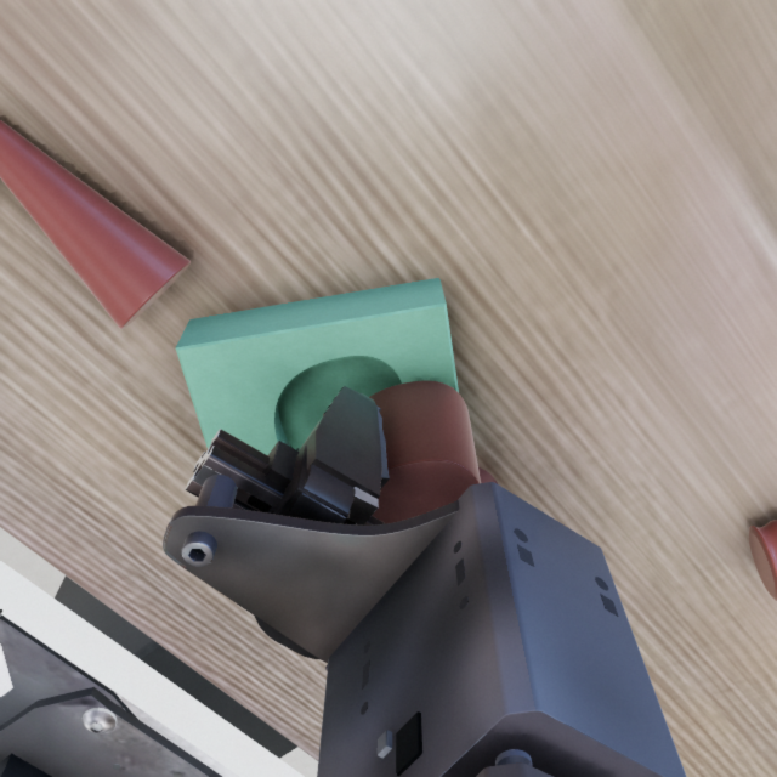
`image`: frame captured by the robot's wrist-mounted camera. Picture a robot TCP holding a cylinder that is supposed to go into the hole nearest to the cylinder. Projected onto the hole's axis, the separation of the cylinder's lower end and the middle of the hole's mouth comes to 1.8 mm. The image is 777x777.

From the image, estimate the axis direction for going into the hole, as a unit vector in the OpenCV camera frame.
[-0.03, -0.46, 0.89]
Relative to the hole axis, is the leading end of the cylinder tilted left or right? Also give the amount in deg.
right, 0.2 deg
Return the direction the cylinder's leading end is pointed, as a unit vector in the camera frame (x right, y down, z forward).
[-0.02, -0.45, 0.89]
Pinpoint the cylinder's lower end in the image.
[407, 442]
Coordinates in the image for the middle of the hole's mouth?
[341, 423]
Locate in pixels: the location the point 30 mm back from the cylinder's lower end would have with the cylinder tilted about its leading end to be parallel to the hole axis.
[413, 507]
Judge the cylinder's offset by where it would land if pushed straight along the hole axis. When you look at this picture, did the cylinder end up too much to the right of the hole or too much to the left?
right
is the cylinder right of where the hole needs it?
yes
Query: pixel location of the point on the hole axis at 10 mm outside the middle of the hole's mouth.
[340, 442]
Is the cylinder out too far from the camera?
Yes
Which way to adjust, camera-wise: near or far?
Near.
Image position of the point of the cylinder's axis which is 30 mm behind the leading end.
[413, 507]
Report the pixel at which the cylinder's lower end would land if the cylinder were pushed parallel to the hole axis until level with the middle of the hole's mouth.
[407, 439]
